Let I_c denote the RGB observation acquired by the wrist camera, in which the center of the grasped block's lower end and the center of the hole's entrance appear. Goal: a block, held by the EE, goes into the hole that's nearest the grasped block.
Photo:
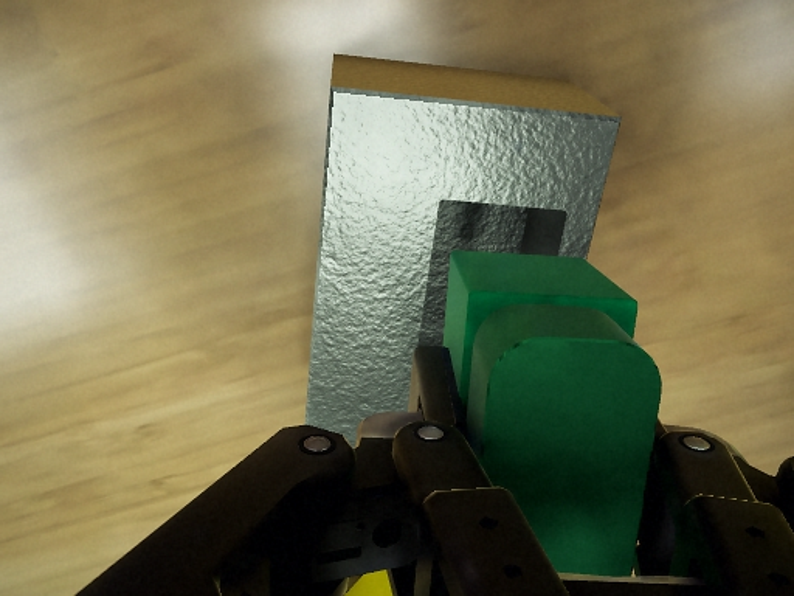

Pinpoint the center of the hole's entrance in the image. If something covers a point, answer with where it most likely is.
(482, 319)

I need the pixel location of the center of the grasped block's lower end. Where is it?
(504, 382)

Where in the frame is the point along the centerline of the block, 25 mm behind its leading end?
(523, 426)

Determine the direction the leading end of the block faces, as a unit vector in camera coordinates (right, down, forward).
[-0.02, -0.26, 0.97]

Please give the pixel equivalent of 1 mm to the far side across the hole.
3.3

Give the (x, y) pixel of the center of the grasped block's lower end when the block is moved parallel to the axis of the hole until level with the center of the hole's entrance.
(487, 333)

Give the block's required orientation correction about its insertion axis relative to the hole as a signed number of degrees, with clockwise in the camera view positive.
3°

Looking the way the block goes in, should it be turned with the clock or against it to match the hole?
With it

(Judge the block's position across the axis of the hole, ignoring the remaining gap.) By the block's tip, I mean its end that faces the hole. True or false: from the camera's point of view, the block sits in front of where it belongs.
False

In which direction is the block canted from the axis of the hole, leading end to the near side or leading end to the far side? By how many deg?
12 degrees to the far side
